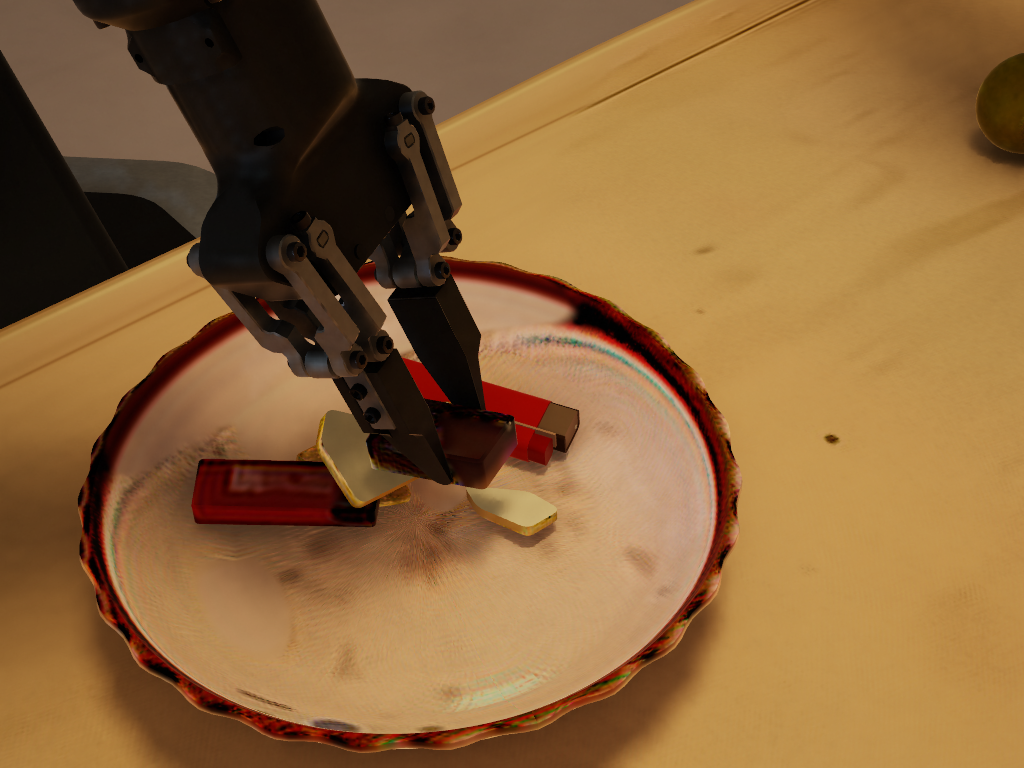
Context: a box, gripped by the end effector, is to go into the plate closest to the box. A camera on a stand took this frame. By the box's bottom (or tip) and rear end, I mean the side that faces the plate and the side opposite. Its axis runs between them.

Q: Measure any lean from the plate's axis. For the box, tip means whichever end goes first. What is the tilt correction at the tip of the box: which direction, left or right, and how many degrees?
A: Left, 5°
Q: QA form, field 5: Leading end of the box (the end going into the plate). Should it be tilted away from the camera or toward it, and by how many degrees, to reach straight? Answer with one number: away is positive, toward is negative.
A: 4°
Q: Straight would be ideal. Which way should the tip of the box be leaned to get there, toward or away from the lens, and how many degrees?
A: Away from the lens, 4°
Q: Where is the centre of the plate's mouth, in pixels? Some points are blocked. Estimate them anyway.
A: [412, 463]
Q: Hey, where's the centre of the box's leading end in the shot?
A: [441, 454]
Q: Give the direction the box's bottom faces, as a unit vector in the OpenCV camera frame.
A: [0.11, 0.78, 0.61]
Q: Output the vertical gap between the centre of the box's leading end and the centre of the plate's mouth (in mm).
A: 3.9 mm
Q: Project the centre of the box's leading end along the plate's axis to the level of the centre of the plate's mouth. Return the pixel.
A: [441, 462]
